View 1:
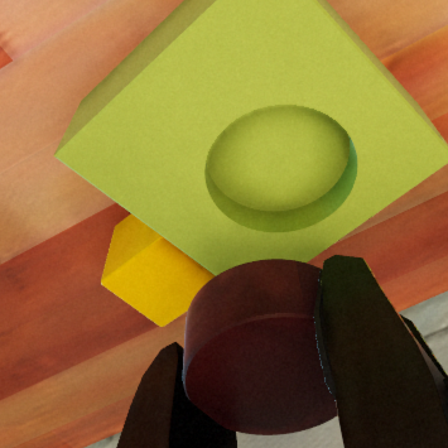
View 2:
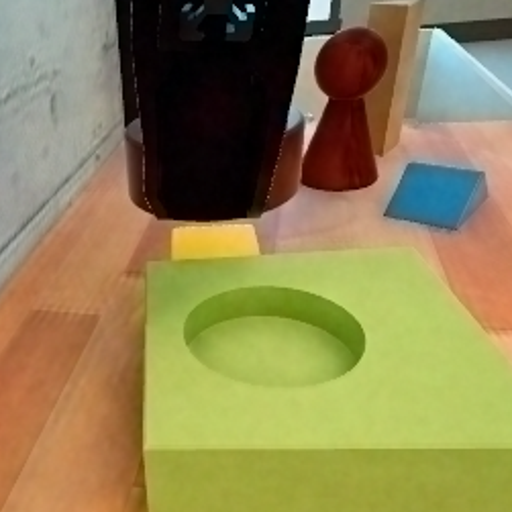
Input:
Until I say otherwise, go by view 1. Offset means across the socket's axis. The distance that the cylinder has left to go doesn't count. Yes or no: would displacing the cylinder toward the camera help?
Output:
Yes

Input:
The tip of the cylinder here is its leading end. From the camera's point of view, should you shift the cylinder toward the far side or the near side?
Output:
The near side

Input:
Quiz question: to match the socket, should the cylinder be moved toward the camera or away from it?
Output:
Toward it

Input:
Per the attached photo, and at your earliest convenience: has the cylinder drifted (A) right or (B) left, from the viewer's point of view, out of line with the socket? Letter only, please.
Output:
B
